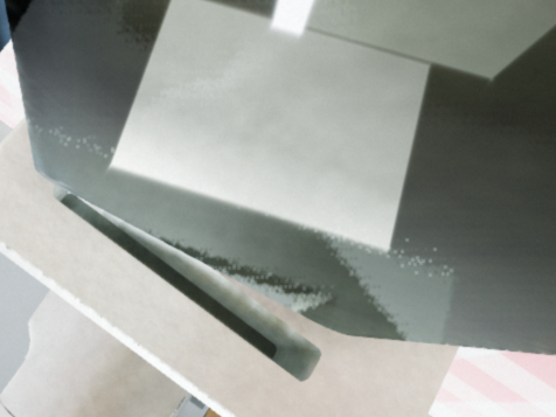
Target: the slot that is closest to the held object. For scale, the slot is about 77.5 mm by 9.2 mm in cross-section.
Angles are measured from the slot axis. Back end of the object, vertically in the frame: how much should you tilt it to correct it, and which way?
2°, up
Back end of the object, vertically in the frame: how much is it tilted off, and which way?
2°, down
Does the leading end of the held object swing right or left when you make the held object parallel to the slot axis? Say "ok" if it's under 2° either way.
ok
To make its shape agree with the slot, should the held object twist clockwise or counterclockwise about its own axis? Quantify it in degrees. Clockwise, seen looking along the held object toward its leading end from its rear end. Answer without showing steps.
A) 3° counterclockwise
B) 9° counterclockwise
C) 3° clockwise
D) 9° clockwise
D
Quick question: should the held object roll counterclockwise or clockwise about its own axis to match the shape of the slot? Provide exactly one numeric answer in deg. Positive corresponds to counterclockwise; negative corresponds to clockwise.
-9
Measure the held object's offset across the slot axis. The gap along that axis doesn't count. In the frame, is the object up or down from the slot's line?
It's up from the line in the frame.
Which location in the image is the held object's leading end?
(198, 242)
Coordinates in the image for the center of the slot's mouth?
(187, 273)
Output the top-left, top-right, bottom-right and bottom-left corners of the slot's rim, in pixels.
(72, 163), (323, 352), (305, 385), (47, 192)
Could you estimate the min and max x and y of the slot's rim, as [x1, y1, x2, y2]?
[47, 163, 323, 385]
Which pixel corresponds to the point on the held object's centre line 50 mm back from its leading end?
(270, 206)
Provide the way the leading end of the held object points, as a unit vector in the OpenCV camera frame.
[-0.22, 0.26, 0.94]
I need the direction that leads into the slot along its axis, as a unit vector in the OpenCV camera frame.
[-0.24, 0.28, 0.93]
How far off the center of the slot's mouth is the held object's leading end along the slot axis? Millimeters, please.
Unclear from nearly end-on: roughly 11 to 27 mm. A side view would settle it.
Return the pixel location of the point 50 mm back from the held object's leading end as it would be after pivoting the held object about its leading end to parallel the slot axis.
(274, 197)
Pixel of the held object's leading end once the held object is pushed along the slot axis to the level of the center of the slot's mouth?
(182, 251)
